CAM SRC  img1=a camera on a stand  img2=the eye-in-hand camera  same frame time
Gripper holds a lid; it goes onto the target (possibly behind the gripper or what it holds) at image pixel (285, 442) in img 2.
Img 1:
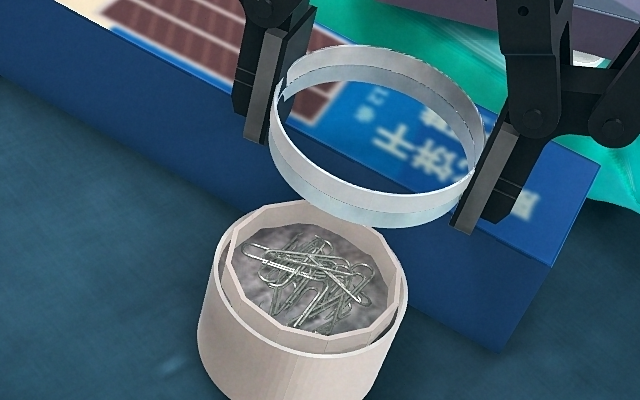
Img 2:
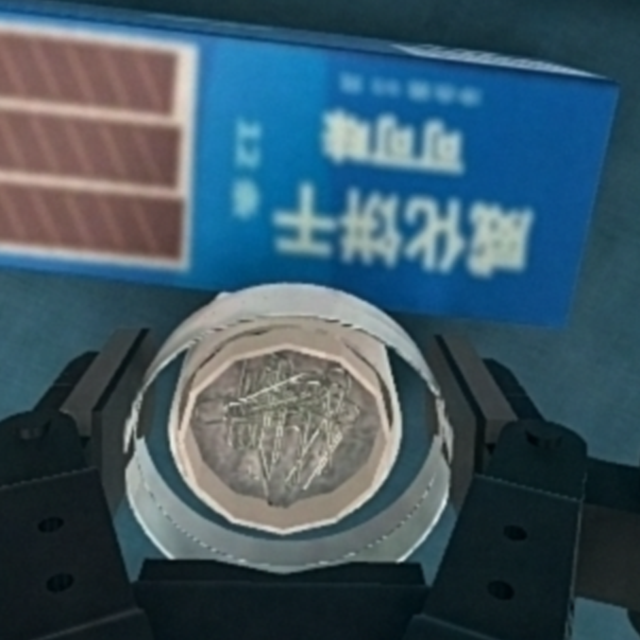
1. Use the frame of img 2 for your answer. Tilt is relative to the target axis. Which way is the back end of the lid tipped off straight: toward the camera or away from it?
The back end is tipped away from the camera.

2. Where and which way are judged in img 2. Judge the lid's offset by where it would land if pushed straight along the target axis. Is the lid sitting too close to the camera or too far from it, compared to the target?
Too close

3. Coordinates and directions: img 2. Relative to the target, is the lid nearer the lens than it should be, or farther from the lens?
Nearer

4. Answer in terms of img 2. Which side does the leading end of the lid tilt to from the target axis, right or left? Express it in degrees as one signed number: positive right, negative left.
1

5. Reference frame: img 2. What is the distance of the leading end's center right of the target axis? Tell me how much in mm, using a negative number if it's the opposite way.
1

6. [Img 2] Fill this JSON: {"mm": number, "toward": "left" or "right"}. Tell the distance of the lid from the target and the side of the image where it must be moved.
{"mm": 1, "toward": "left"}
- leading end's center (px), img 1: (369, 149)
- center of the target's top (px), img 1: (315, 265)
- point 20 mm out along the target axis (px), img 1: (332, 217)
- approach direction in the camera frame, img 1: [-0.22, 0.68, 0.70]
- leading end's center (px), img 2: (289, 418)
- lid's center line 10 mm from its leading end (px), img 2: (288, 452)
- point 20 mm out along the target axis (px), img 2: (284, 500)
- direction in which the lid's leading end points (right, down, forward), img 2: [-0.02, -0.25, 0.97]
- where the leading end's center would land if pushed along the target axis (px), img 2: (289, 350)
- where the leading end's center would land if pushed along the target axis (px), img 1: (346, 214)

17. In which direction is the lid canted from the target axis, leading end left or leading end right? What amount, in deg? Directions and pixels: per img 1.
right, 1°
